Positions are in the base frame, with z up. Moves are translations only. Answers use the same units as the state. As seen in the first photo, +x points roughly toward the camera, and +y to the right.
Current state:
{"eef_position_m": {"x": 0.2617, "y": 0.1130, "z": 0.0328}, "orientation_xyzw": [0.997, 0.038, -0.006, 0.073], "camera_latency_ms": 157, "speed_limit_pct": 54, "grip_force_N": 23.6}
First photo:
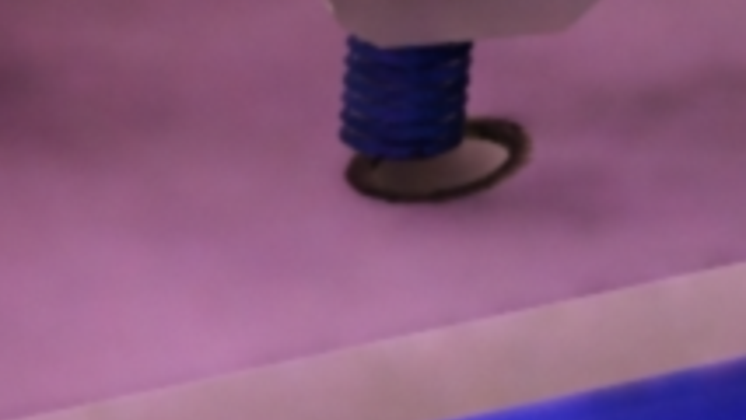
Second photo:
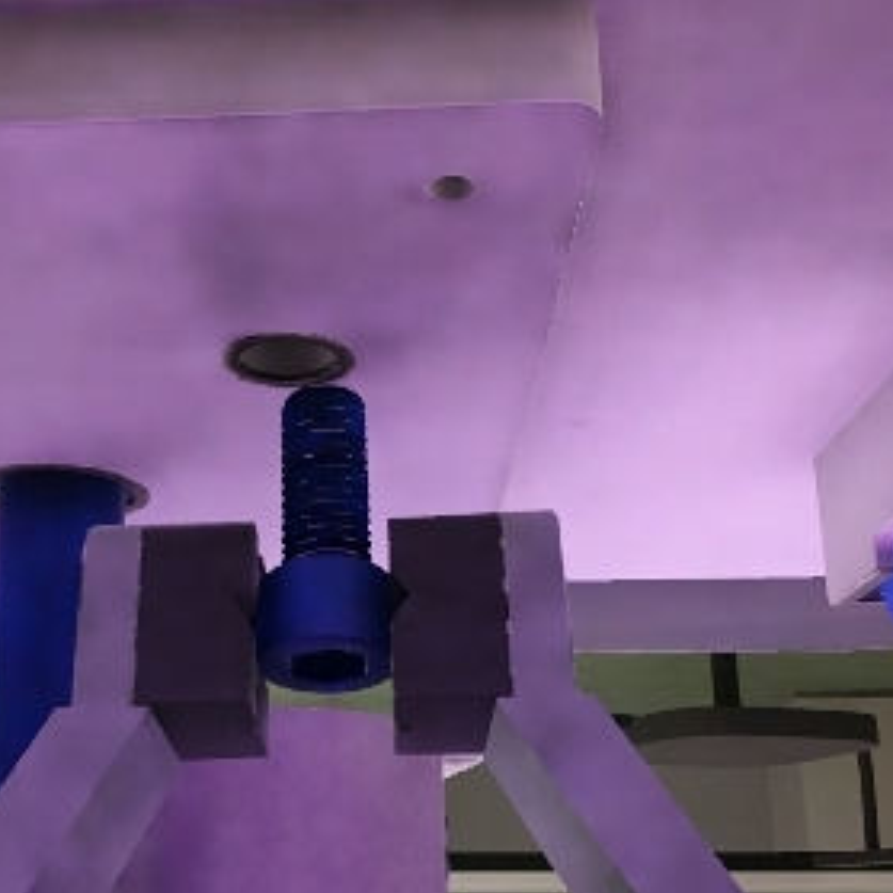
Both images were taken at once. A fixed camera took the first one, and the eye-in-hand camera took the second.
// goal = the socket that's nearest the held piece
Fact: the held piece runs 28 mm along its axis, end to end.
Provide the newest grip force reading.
23.6 N
